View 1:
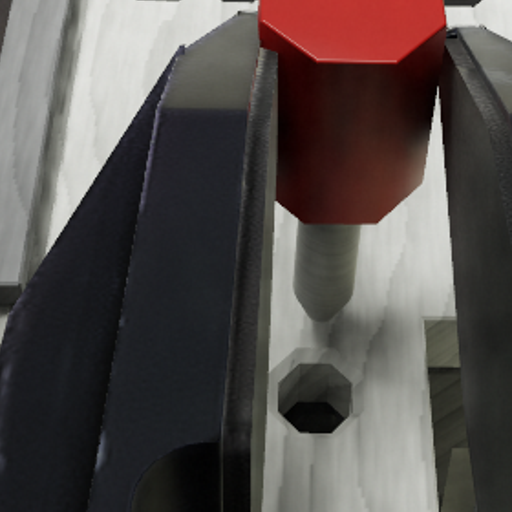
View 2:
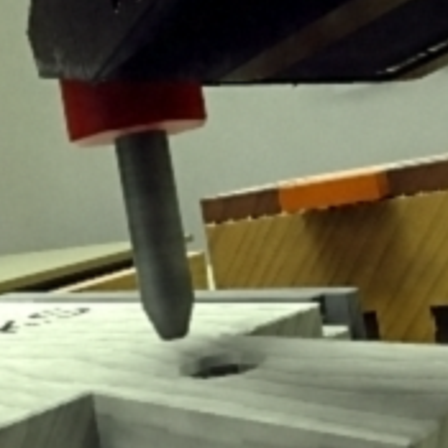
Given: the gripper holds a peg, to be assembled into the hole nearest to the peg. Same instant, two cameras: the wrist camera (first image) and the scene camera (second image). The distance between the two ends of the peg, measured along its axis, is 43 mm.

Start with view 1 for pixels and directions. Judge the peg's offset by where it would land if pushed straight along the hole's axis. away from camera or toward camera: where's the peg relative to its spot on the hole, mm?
away from camera, 7 mm
